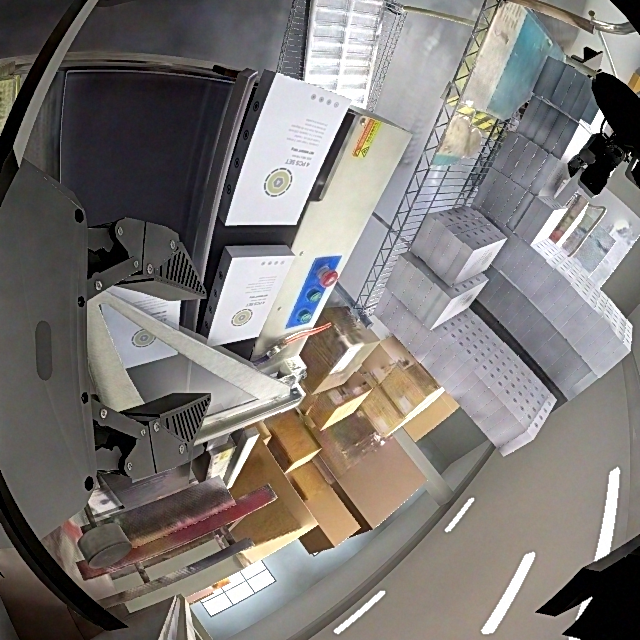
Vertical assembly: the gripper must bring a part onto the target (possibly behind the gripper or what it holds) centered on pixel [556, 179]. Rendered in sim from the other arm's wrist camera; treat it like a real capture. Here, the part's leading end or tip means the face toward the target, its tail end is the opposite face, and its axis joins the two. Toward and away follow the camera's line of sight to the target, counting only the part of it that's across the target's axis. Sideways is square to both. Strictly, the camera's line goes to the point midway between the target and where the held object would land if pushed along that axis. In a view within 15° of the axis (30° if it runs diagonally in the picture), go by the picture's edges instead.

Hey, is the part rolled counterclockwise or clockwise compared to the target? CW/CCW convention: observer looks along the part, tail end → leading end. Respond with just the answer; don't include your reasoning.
Clockwise

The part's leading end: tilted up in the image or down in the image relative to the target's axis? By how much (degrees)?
6.7° up

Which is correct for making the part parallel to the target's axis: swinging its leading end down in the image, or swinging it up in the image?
Down

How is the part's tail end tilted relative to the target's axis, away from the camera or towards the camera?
Away

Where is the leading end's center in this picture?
(567, 182)

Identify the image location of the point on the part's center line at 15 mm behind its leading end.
(571, 186)

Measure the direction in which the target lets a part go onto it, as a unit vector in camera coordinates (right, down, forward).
[-0.56, -0.71, 0.44]

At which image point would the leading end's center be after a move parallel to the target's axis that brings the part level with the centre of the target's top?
(558, 176)

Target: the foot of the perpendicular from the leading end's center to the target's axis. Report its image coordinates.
(564, 186)
